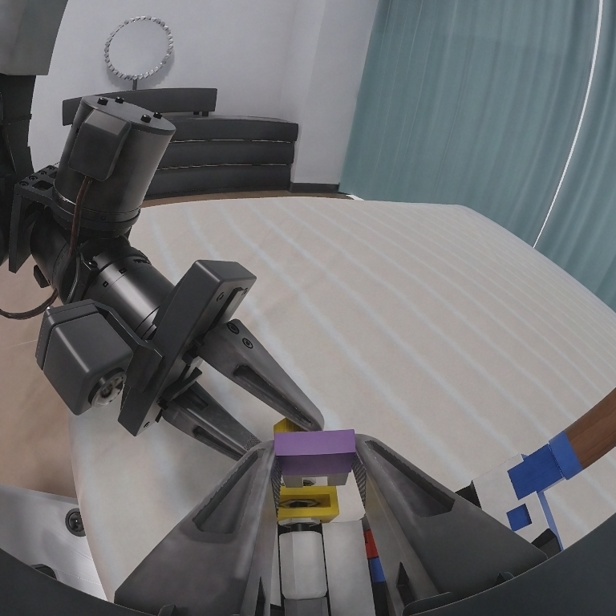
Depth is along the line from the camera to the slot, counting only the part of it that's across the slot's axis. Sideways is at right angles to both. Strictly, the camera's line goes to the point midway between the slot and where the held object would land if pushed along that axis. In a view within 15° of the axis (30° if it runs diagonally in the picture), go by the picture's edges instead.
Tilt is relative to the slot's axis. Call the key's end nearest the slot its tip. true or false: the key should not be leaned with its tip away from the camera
true
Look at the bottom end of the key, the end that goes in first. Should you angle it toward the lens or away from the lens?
toward
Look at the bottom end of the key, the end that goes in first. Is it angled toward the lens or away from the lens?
away
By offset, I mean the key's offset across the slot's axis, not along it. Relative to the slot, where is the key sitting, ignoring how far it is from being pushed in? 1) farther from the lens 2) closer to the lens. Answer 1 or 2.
1
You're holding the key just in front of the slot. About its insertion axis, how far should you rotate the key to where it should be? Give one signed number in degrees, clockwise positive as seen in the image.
-2°
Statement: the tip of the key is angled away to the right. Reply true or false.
true
